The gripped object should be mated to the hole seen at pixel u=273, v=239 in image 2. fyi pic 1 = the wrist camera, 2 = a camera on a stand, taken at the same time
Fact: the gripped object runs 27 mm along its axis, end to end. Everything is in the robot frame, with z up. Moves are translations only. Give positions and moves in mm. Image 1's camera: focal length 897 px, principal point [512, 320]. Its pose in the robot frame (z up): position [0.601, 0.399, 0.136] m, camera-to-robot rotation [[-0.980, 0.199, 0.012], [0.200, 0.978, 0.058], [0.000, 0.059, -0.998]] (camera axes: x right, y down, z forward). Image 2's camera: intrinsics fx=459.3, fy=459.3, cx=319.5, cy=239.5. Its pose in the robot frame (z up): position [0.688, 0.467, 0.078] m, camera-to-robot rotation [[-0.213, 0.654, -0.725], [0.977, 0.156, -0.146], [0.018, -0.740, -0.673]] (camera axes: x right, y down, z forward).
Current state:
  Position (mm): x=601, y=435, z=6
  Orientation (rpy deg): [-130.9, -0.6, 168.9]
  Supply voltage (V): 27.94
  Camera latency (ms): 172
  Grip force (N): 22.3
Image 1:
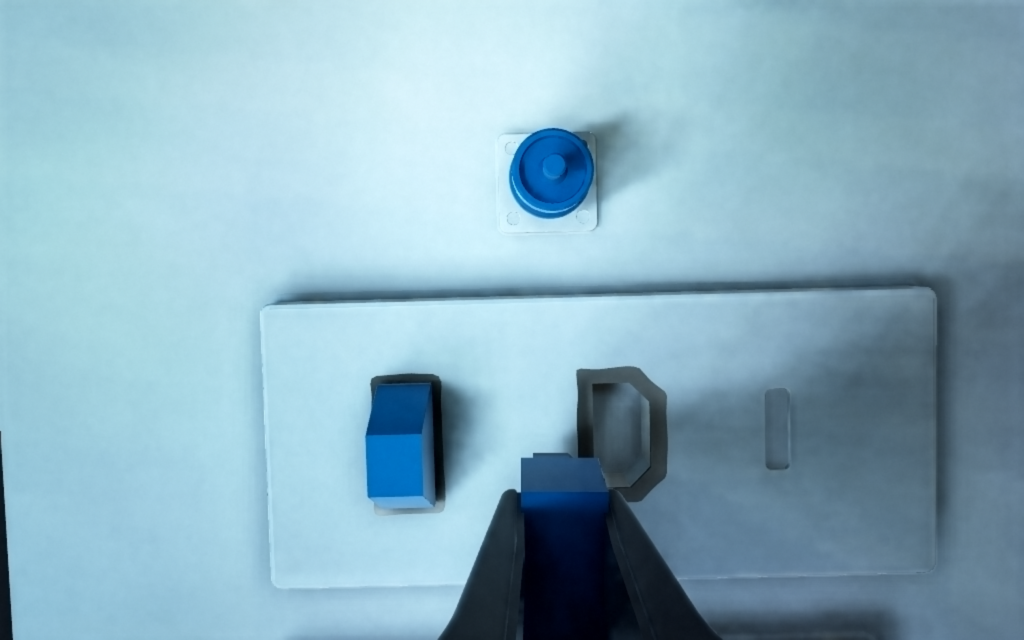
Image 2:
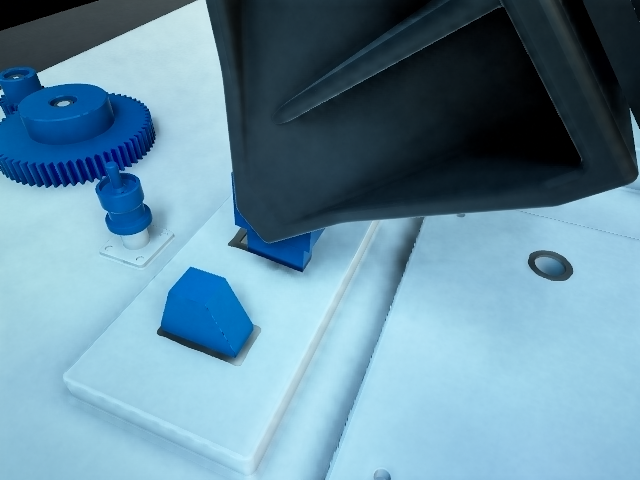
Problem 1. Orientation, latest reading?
[-130.9, -0.6, 168.9]
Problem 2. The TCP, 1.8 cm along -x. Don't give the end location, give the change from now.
x=-18, y=0, z=0
